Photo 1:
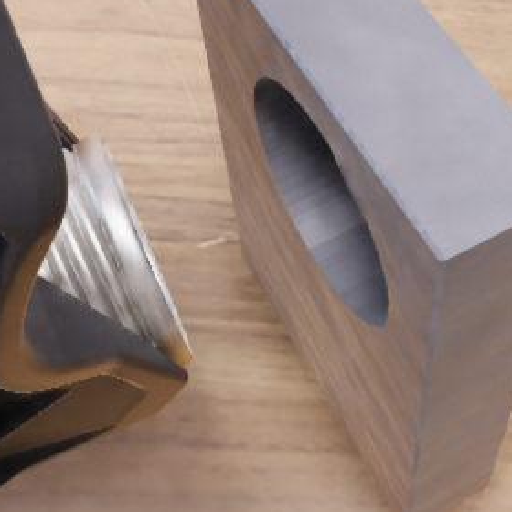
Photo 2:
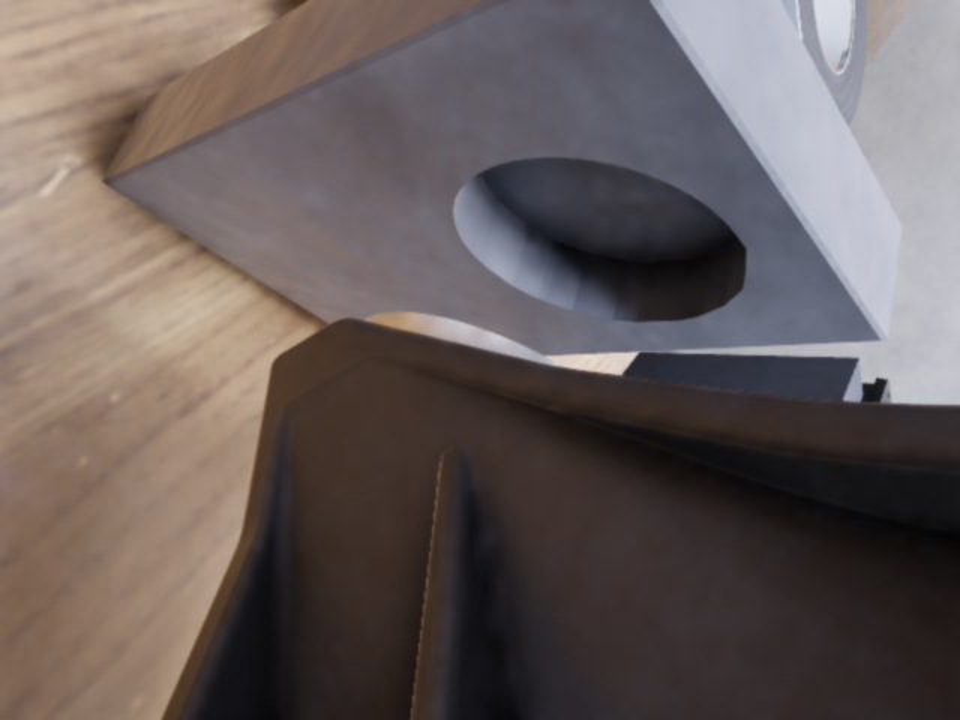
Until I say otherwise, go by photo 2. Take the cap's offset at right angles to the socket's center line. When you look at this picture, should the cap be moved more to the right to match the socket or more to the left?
right
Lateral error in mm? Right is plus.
-7.9 mm
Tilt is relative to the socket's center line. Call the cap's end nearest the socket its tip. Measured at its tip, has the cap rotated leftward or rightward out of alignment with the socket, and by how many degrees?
Rightward, 6.7°
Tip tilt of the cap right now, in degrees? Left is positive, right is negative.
-6.7°
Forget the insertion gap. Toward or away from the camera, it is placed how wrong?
Too much toward the camera
